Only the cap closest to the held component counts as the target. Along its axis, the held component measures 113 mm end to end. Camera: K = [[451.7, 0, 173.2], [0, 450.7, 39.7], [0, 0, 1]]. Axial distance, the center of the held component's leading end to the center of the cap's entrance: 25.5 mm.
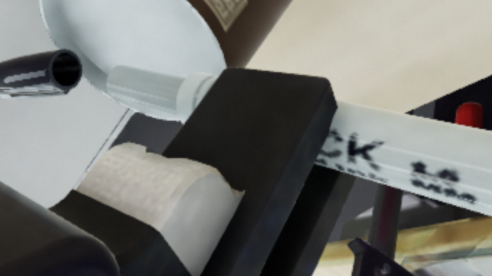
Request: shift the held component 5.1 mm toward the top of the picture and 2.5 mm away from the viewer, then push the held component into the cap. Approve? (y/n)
No. Swing the held component's back end 12° toward the top of the picture and 6° away from the viewer, pivoting on its leading end. Then make that move, and push it straight in.
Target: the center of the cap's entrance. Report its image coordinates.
[66, 69]
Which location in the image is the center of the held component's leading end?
[120, 81]
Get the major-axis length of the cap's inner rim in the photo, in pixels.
34 px
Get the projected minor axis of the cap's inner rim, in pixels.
28 px
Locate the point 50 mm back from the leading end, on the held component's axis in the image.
[288, 123]
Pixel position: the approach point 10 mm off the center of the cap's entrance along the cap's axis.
[87, 66]
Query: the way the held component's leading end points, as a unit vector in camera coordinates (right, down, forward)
[-0.71, -0.09, 0.70]
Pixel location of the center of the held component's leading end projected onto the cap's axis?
[124, 61]
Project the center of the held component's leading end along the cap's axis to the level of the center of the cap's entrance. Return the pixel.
[61, 87]
